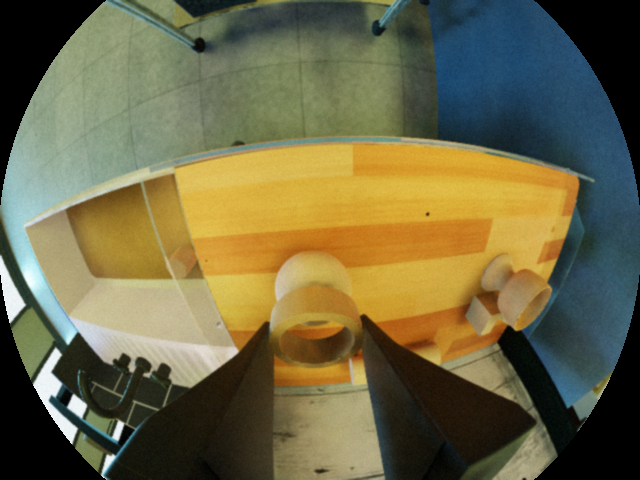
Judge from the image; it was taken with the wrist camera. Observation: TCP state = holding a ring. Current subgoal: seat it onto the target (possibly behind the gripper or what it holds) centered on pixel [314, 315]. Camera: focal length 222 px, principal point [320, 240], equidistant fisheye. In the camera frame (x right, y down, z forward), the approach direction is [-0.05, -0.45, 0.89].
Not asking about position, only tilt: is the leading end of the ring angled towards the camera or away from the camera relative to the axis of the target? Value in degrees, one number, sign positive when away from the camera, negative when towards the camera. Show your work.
If it were straight, the ring would be seen about 47° from end-on
It's seen about 48° from end-on
Its rear end leans 48 - 47 = 1° away from the camera, so its leading end points towards the camera
=> -1

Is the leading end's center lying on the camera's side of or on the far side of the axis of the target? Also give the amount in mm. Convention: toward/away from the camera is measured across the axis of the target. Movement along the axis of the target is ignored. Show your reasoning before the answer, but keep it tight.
Leading end at [315, 319], target at [314, 315]
Gap along the axis ≈ 0.3 mm
Pushed straight on, it lands at [315, 318]
Its miss has a component of 3.0 px away from the camera
Scale that way ≈ 1.43 px/mm
Offset = 3.0 / 1.43 = 2.1 mm
=> Far side, 2.1 mm

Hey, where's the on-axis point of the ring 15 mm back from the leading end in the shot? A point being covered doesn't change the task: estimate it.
[316, 344]

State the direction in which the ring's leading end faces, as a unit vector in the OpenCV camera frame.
[-0.07, -0.46, 0.89]

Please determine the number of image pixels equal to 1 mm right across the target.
2.1

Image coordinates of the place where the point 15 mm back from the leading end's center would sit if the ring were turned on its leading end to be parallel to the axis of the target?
[316, 344]
